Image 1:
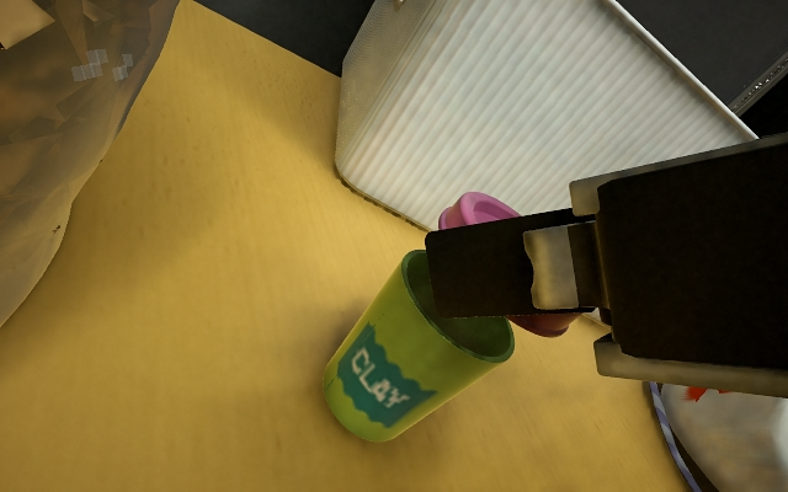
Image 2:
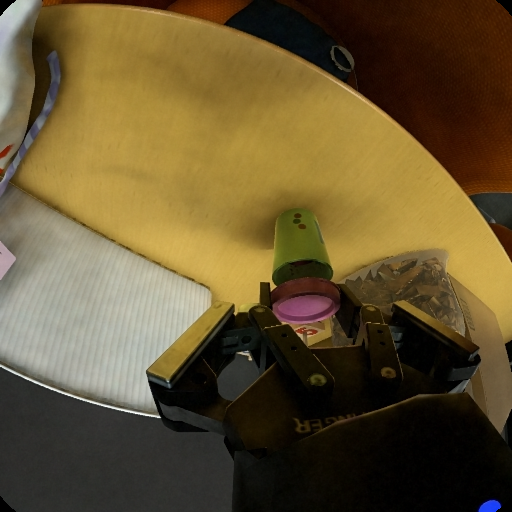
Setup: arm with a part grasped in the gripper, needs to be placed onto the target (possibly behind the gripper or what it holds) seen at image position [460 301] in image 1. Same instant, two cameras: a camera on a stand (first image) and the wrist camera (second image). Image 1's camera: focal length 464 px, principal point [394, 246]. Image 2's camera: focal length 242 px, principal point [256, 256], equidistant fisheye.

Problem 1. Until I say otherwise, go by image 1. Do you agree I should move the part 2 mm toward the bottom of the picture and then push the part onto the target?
No. That move goes the wrong way. Shift the part 2 mm toward the top of the picture. Then slide it straight on.
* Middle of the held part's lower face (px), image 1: [503, 268]
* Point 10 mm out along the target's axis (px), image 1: [480, 280]
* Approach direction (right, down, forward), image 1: [-0.57, 0.68, 0.46]
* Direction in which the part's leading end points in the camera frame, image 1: [-0.57, 0.67, 0.47]
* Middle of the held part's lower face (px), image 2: [304, 297]
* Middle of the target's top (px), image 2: [302, 277]
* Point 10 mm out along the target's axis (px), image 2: [304, 289]
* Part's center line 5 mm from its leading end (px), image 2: [305, 304]
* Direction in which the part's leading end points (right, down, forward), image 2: [0.01, -0.77, 0.63]
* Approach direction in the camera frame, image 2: [0.02, -0.79, 0.62]
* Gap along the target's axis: 18 mm
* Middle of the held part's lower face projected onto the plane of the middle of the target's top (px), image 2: [302, 275]
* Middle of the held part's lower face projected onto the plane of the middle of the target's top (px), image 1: [465, 305]

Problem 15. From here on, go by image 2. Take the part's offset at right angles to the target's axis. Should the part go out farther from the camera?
Yes

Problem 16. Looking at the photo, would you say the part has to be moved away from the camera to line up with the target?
Yes
